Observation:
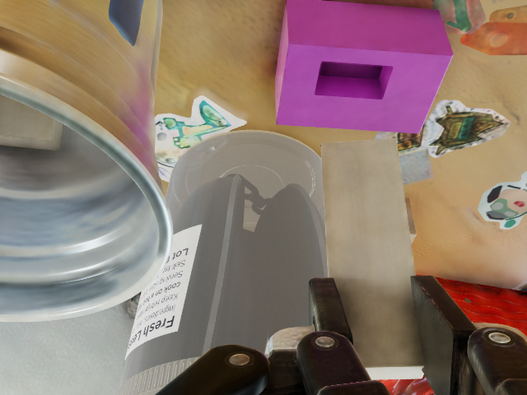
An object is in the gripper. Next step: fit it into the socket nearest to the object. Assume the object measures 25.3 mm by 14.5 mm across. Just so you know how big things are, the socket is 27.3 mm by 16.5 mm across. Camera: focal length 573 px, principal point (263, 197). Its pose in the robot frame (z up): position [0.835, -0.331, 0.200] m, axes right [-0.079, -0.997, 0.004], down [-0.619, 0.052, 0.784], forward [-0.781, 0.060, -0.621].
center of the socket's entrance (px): (352, 81)
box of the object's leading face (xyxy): [320, 137, 396, 166]
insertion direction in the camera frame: [0.00, -0.78, 0.62]
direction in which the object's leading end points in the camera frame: [0.01, -0.86, 0.52]
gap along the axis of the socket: 35.3 mm
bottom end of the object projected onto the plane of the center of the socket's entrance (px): (348, 85)
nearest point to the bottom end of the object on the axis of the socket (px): (363, 148)
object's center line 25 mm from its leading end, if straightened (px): (366, 209)

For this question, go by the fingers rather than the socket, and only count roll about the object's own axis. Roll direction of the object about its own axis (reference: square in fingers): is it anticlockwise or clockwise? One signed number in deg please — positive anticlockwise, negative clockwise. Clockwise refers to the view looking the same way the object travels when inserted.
+7

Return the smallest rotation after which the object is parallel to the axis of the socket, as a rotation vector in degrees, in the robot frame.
[1, 7, 0]

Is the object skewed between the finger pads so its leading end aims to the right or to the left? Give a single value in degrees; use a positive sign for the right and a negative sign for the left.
+1

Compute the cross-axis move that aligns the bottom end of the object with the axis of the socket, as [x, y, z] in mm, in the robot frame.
[1.8, -1.8, 0.0]

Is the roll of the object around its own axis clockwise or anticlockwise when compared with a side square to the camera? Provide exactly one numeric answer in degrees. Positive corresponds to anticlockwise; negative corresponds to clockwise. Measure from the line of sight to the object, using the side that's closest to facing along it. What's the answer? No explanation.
-4

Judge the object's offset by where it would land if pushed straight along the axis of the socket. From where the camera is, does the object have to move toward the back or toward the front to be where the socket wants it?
front

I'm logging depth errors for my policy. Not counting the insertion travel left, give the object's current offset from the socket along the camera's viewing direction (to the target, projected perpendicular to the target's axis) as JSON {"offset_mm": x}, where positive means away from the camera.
{"offset_mm": 1.5}

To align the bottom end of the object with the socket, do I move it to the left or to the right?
right

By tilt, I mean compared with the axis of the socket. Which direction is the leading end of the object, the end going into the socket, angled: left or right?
right

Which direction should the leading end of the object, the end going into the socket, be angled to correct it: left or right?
left

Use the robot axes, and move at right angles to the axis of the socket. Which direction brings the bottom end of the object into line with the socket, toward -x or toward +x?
+x

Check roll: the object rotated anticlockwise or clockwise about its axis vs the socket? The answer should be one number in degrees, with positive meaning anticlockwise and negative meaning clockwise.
+12

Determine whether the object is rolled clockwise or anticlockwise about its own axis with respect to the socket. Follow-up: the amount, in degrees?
anticlockwise, 12 degrees

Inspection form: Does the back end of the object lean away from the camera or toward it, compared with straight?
The back end leans 7° away from the camera.

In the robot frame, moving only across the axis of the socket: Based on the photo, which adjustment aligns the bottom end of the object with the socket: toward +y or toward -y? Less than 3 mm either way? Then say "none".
none
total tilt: 7 degrees
